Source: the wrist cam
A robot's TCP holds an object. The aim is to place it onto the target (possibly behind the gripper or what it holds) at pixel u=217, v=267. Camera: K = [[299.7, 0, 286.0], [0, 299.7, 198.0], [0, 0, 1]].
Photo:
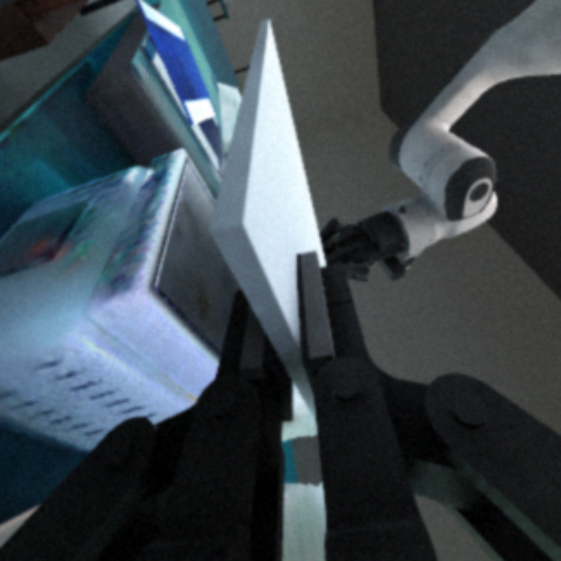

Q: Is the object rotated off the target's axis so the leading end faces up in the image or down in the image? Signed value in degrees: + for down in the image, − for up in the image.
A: -8
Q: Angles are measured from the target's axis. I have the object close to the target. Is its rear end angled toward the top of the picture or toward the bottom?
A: Bottom
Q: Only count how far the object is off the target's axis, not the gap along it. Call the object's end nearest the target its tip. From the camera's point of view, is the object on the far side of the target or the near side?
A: The near side
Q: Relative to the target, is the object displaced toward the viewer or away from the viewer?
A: Toward the viewer
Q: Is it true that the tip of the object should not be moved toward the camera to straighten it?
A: No
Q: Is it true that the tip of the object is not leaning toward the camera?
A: Yes
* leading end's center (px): (308, 262)
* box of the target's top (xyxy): [141, 147, 255, 404]
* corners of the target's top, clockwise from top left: (184, 147), (247, 256), (255, 404), (141, 293)
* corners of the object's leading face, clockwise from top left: (260, 20), (321, 266), (352, 488), (207, 231)
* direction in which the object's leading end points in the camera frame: [-0.97, 0.19, 0.12]
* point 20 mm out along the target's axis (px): (244, 258)
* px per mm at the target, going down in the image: 1.5
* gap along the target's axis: 61 mm
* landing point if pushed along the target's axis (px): (214, 292)
